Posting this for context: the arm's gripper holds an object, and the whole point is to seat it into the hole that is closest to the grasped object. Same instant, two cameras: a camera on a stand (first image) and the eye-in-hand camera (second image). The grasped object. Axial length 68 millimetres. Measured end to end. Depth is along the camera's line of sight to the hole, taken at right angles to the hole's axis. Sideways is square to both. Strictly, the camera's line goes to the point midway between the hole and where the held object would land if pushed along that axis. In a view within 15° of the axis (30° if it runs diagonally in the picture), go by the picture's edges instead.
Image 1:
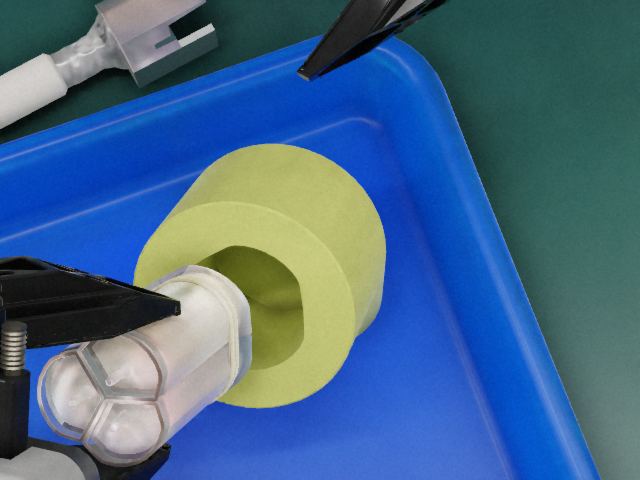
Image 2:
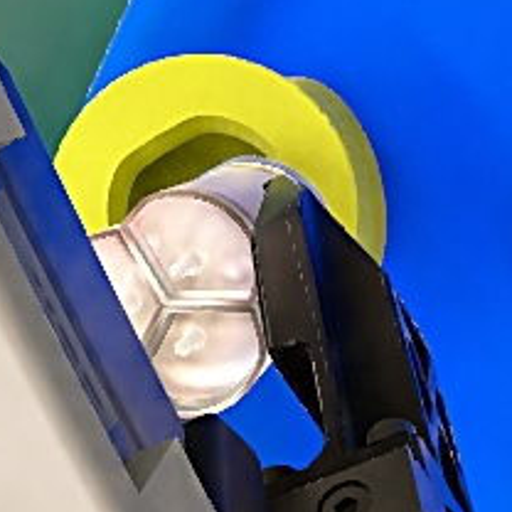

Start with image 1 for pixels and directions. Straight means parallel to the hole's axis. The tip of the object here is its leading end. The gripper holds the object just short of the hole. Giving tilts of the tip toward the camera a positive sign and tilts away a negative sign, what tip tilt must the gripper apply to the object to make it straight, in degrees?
+10°
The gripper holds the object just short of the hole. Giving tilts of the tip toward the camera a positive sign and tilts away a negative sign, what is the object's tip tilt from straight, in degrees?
-10°
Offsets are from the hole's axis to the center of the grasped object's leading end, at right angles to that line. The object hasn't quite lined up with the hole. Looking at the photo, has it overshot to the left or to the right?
It has overshot to the left.
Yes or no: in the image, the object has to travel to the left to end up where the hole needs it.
No
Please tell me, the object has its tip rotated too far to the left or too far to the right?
Too far to the right.
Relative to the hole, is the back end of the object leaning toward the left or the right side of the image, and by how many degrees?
Toward the left side, 8 degrees
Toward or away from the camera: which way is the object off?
Away from the camera
